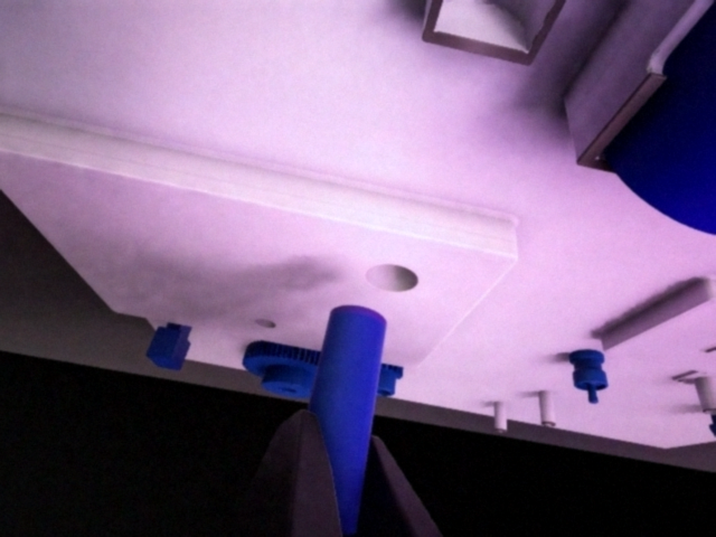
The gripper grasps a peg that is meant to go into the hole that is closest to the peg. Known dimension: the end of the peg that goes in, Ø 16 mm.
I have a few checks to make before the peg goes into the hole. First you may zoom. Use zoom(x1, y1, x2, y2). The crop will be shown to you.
zoom(140, 130, 510, 500)
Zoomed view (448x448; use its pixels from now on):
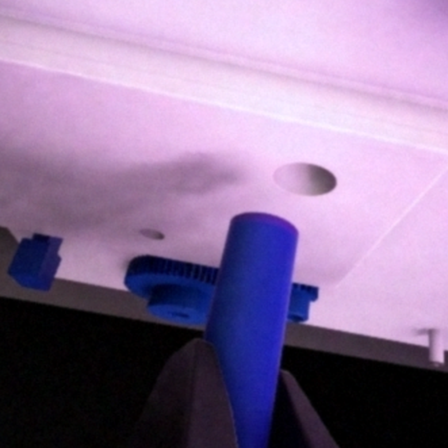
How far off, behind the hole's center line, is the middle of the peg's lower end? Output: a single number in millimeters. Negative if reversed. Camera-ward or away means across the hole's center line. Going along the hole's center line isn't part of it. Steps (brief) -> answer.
Leading end at (264, 227), hole at (304, 180)
Gap along the axis ≈ 18.9 mm
Pushed straight in, it lands at (275, 158)
Its miss has a component of 18.1 px toward the viewer
Scale that way ≈ 2.05 px/mm
Offset = 18.1 / 2.05 = 8.8 mm
=> -8.8
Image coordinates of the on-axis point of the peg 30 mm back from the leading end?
(237, 365)
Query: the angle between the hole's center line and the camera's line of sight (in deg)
59°
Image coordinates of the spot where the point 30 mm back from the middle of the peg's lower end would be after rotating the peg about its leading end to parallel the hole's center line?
(242, 365)
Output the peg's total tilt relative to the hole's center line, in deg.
2°
